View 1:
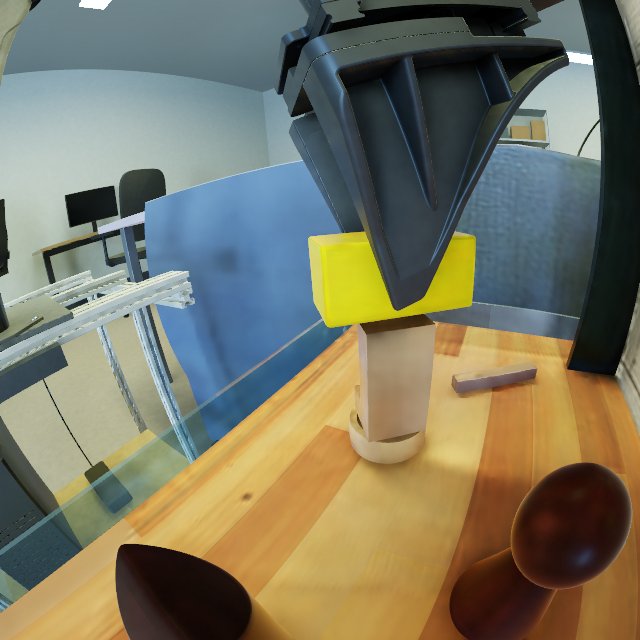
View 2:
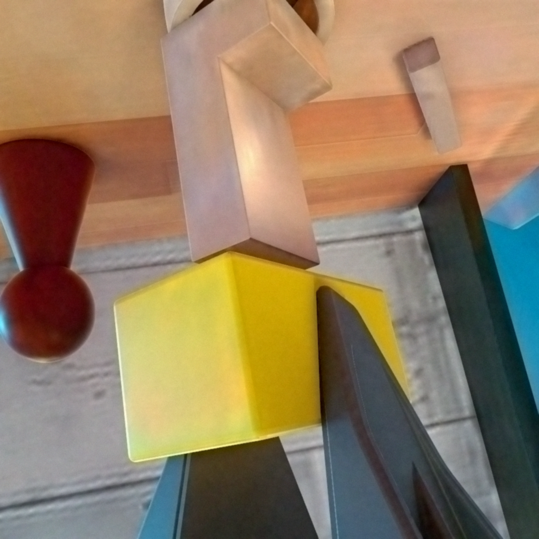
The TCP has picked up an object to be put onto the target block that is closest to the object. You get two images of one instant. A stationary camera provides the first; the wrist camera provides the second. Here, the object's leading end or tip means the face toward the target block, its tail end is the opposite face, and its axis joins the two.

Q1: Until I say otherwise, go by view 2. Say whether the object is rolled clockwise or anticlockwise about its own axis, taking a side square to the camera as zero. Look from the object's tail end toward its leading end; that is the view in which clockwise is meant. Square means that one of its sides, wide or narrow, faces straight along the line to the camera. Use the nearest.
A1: anticlockwise
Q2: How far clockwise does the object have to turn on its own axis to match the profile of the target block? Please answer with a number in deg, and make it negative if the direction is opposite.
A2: +2.4
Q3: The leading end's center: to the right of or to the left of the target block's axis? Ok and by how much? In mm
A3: left, 0.1 mm
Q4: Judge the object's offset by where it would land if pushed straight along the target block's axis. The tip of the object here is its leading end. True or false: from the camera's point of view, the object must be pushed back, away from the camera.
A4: True
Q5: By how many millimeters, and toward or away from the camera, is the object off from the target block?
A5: 1.5 mm toward the camera.
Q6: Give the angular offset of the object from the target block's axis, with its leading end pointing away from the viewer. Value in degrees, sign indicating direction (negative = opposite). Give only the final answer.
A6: -0.7
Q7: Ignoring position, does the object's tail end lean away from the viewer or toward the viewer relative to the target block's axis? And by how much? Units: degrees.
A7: away, 0.7°
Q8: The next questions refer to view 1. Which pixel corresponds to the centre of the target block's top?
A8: (396, 321)
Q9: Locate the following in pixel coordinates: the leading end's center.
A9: (392, 304)
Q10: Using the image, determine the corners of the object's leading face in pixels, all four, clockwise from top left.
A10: (313, 302), (437, 286), (473, 306), (327, 329)
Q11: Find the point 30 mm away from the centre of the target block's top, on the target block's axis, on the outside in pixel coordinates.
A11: (394, 248)
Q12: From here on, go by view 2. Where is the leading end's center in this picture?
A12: (267, 293)
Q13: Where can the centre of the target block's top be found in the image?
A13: (262, 263)
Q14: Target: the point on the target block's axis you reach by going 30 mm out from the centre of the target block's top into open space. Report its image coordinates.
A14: (288, 401)
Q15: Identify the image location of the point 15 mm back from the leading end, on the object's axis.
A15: (280, 363)
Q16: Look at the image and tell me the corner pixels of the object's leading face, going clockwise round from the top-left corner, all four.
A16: (109, 300), (230, 247), (384, 288), (288, 318)
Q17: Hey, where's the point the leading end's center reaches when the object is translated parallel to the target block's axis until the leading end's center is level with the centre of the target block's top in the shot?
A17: (261, 261)
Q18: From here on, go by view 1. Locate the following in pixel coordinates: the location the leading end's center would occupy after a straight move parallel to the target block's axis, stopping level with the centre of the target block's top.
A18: (392, 321)
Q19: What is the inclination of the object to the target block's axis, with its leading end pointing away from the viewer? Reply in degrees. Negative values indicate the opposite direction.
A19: -0.2
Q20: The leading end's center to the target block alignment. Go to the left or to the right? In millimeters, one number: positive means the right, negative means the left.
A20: +1.5
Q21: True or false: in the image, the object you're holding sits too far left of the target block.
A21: True
